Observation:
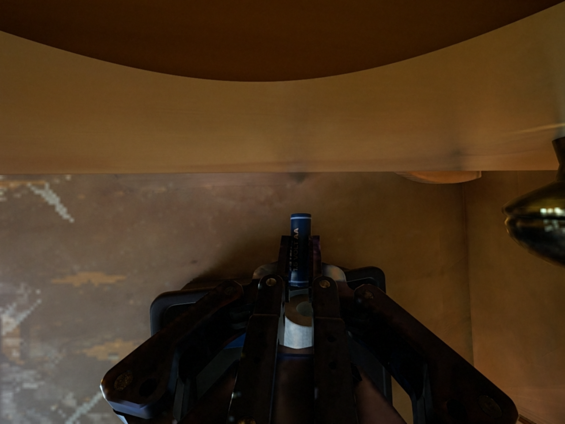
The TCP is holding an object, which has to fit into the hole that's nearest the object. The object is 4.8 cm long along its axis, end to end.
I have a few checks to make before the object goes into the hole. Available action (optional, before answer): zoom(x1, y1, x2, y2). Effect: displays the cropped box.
zoom(230, 210, 370, 350)
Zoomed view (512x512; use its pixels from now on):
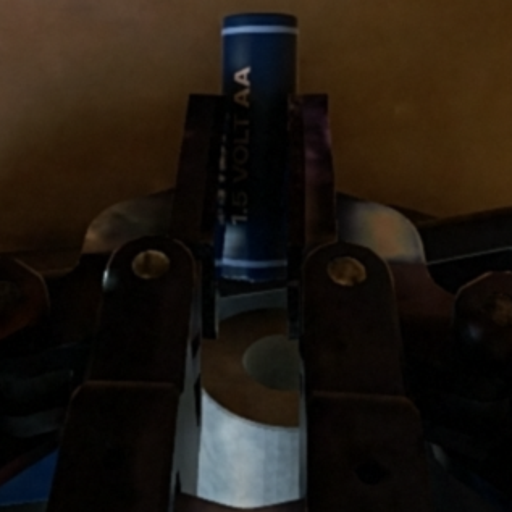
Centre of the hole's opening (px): (284, 361)
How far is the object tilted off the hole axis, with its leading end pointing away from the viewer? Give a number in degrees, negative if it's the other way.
-20
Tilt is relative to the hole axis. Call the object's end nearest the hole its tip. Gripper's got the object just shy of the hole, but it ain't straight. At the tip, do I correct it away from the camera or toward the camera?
Away
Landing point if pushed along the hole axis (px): (253, 359)
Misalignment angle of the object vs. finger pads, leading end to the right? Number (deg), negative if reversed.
0
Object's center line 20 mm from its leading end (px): (256, 168)
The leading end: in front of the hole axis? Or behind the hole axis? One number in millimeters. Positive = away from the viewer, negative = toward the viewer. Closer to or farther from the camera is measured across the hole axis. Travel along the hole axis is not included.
0.0
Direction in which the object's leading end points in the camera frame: [-0.02, 1.00, -0.08]
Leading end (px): (254, 279)
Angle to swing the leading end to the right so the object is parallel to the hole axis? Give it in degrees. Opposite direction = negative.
-1
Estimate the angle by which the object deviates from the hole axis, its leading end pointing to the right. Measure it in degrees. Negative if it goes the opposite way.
1
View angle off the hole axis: 53 degrees
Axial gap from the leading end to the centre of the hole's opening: 17.2 mm
